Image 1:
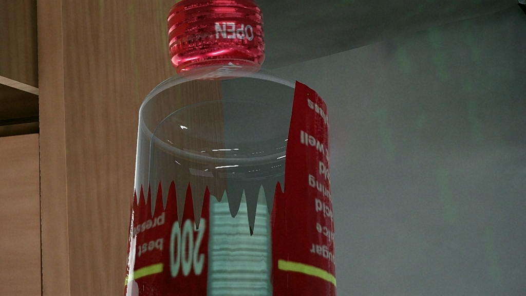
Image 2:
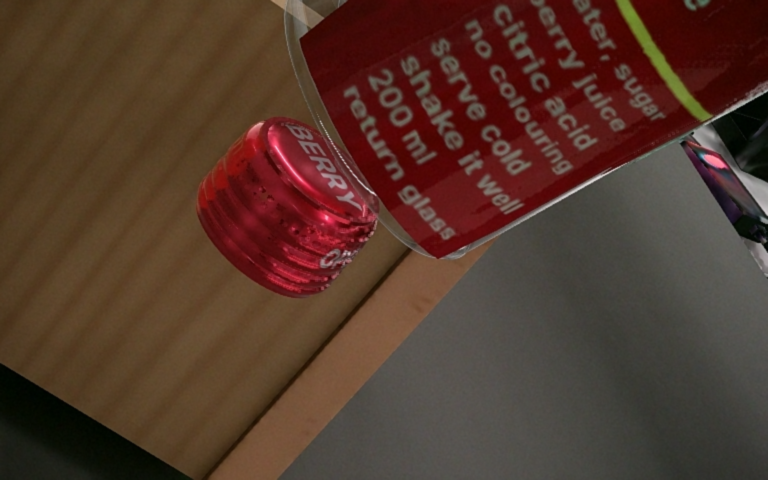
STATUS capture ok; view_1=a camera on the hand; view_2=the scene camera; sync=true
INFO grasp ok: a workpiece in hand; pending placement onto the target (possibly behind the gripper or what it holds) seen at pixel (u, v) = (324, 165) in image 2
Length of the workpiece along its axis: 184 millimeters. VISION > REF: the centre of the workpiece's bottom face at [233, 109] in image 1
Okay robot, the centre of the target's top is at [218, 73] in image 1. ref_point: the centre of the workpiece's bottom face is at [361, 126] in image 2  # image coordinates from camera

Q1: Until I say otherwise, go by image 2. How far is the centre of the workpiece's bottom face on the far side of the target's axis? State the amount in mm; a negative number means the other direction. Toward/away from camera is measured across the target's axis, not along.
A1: -3.7

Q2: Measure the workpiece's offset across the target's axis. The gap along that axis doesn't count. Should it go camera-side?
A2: No.

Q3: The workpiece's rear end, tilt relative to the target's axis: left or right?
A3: right

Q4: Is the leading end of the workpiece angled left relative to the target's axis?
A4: yes
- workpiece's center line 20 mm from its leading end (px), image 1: [232, 172]
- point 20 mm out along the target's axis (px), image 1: [223, 140]
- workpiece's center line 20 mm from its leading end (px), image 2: [464, 69]
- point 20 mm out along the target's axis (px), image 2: [397, 81]
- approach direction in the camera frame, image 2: [-0.61, 0.68, 0.40]
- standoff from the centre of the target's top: 11.2 mm
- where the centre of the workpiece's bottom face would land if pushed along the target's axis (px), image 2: [320, 173]
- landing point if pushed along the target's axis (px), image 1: [231, 72]
